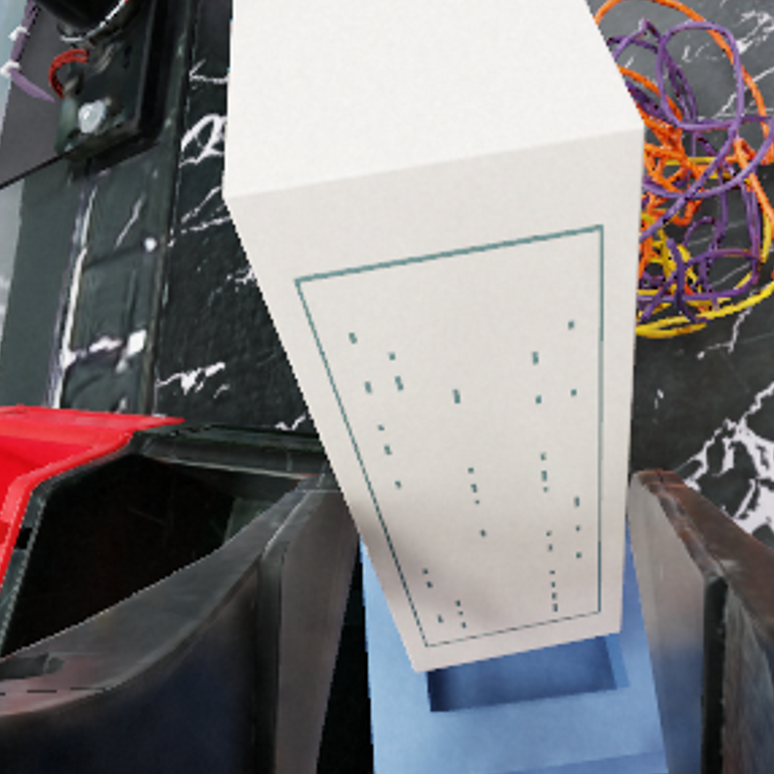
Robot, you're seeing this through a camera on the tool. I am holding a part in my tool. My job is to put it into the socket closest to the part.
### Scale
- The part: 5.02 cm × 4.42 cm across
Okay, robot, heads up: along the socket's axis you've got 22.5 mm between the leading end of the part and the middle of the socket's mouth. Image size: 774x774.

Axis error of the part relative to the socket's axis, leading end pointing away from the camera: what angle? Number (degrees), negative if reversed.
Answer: +3

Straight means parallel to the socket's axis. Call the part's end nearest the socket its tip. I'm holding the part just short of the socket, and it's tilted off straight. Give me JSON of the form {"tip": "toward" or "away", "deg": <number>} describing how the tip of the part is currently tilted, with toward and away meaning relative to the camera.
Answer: {"tip": "away", "deg": 3}

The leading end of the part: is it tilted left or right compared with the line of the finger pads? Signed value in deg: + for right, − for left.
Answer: +1

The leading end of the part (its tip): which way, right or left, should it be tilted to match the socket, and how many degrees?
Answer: Left, 8°

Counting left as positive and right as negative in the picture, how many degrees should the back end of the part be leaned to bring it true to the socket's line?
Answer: -8°

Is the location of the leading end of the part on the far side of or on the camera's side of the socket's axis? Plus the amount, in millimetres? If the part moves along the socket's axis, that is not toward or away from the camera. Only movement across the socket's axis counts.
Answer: 1.1 mm to the camera's side

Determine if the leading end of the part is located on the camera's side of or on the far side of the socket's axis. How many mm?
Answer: 1.1 mm to the camera's side

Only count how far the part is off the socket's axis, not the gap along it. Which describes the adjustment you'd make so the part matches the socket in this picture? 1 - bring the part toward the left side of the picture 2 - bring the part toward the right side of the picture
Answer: 2

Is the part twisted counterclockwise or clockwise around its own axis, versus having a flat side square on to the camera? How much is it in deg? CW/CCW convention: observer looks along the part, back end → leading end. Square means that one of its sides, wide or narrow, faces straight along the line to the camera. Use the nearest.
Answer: 1° counterclockwise

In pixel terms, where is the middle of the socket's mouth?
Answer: (513, 597)

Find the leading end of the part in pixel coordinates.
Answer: (498, 550)

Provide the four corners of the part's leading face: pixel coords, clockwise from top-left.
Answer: (392, 479), (570, 446), (621, 632), (414, 673)

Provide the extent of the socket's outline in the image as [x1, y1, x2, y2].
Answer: [409, 501, 630, 713]

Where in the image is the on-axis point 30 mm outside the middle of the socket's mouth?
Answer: (523, 531)

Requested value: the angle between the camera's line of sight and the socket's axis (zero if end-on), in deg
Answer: 29

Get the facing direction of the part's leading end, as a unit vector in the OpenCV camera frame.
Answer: [0.07, 0.63, 0.78]

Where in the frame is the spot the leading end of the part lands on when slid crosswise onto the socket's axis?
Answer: (521, 549)

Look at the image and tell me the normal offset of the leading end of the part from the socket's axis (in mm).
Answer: 5.1
